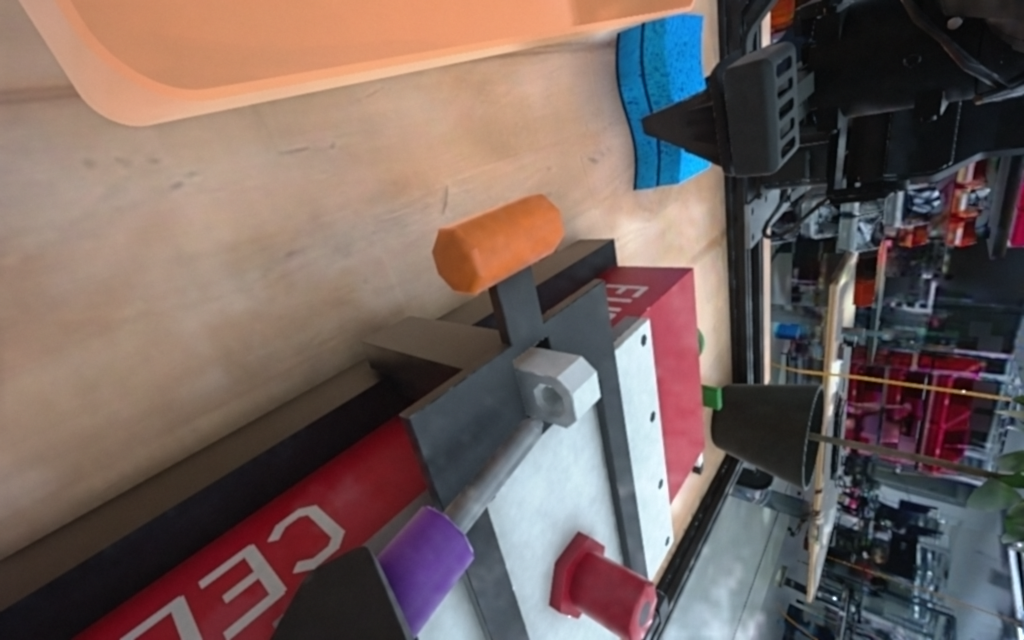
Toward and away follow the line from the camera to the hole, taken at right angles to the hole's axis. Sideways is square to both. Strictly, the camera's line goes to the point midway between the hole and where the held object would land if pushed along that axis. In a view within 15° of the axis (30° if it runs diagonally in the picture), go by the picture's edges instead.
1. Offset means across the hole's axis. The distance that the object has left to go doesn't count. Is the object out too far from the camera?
No
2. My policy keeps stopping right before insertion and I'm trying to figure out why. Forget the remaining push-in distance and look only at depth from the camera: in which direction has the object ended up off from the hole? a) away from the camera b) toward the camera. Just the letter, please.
b
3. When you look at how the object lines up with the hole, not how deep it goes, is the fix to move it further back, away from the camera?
Yes
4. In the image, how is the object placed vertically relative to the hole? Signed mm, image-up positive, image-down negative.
-1.7 mm
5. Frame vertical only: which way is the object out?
Toward the bottom
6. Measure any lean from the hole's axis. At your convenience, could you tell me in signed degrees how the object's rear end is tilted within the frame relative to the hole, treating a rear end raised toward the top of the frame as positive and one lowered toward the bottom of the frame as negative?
-6.6°
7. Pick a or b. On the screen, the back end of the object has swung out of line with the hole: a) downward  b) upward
a
